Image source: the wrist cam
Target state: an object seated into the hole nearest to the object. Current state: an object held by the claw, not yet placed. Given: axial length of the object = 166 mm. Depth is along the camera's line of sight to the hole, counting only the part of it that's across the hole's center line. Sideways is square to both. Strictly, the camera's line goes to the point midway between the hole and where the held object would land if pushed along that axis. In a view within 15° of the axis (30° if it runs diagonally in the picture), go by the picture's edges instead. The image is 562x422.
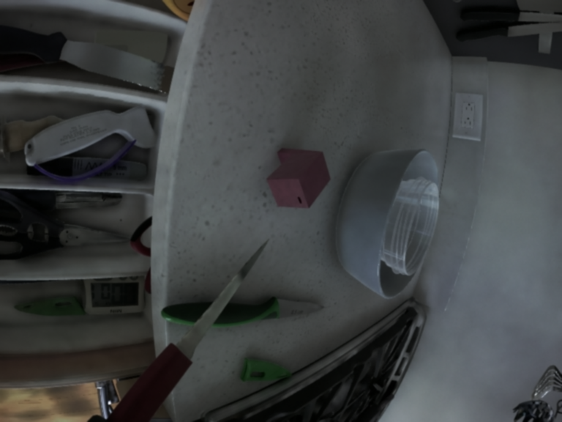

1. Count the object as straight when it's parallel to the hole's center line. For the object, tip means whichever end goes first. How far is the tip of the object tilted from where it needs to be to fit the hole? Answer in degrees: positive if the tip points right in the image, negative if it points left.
-2°
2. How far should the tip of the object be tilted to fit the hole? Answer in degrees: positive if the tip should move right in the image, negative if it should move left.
+2°
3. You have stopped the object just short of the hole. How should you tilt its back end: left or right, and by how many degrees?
Left, 2°
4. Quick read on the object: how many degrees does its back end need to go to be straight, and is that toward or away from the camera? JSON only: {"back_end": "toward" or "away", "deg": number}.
{"back_end": "away", "deg": 3}
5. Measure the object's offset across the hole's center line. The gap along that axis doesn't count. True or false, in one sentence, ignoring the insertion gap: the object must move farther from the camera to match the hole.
False, it must not move farther from the camera.
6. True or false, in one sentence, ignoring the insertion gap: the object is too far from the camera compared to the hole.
True, it is too far from the camera.
